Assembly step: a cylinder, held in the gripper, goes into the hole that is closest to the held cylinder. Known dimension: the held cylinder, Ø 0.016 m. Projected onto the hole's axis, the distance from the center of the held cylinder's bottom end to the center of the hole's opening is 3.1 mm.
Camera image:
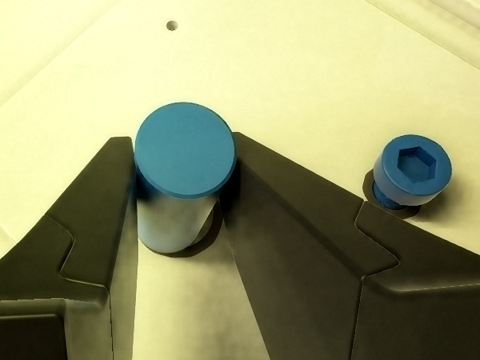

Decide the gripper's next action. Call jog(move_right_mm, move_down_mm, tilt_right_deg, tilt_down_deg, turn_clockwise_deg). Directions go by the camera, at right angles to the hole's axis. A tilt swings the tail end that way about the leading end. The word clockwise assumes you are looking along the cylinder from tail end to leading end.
jog(2.4, -2.2, -8, -1, 0)

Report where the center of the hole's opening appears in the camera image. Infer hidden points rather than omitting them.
(176, 211)

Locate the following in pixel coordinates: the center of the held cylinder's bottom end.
(165, 217)

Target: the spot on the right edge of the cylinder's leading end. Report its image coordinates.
(200, 217)

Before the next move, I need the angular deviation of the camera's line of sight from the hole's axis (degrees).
15°

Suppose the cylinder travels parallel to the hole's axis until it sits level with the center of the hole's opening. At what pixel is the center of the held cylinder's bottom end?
(167, 221)
